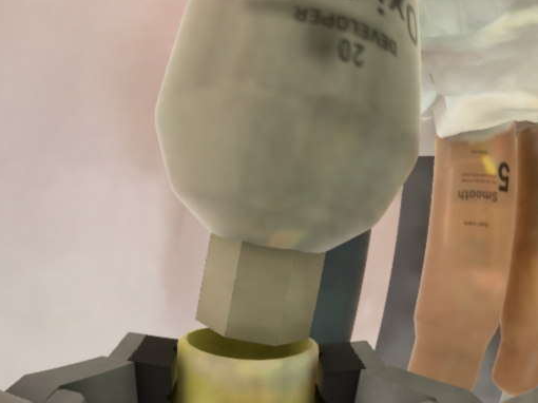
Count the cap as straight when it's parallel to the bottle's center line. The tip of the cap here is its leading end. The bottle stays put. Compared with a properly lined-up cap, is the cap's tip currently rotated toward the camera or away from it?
The tip is rotated 3° away from the camera.

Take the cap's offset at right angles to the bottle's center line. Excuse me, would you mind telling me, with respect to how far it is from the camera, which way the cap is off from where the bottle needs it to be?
Too near the camera

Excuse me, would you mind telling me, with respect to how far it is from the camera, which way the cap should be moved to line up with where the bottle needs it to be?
Farther from the camera

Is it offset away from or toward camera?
Toward

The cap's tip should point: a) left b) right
b

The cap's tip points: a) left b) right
a
